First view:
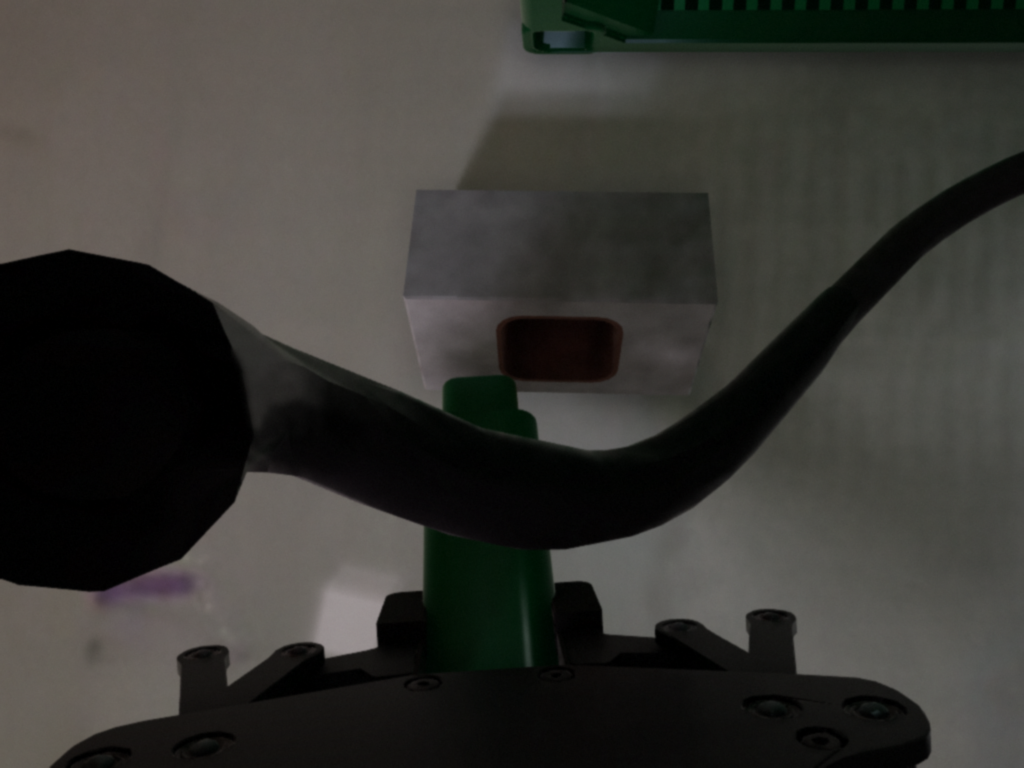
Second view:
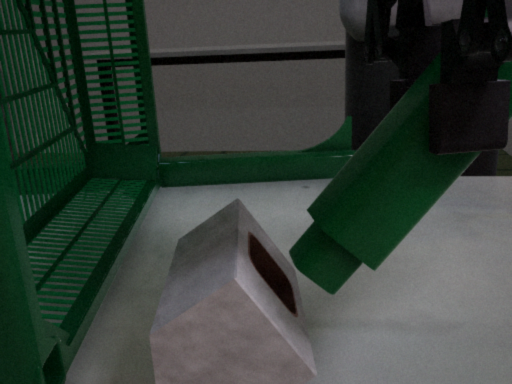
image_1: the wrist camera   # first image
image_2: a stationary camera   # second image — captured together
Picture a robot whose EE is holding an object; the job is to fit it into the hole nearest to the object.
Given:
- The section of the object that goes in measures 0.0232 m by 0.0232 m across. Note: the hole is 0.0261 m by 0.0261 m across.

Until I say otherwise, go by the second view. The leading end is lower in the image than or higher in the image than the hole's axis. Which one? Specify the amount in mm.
6.9 mm lower
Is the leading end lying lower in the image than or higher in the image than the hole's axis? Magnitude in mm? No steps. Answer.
6.9 mm lower
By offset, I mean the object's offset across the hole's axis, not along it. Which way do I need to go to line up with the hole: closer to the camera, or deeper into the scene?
Deeper into the scene.
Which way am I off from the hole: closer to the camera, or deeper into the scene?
Closer to the camera.
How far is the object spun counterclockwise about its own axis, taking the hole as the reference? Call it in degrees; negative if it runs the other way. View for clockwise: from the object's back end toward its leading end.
-1
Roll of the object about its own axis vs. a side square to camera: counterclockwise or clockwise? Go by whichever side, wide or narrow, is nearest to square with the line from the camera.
Counterclockwise
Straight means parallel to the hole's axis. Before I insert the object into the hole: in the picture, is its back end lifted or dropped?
Lifted
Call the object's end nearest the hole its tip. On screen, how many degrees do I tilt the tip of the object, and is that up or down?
16°, up
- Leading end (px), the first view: (480, 399)
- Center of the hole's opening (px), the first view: (558, 351)
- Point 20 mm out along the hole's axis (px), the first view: (557, 428)
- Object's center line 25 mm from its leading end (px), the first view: (484, 489)
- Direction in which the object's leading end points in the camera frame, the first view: [-0.06, -0.71, 0.70]
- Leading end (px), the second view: (310, 273)
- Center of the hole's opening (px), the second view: (272, 272)
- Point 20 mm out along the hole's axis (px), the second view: (320, 240)
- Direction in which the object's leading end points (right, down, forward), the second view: [-0.63, 0.77, 0.13]
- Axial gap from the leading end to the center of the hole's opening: 13.6 mm
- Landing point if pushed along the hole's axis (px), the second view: (273, 297)
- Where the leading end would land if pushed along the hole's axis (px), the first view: (483, 347)
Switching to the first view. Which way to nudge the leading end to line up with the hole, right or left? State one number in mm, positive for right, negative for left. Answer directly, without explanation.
17.3
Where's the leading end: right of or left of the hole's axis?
Left
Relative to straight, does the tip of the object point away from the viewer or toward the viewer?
away
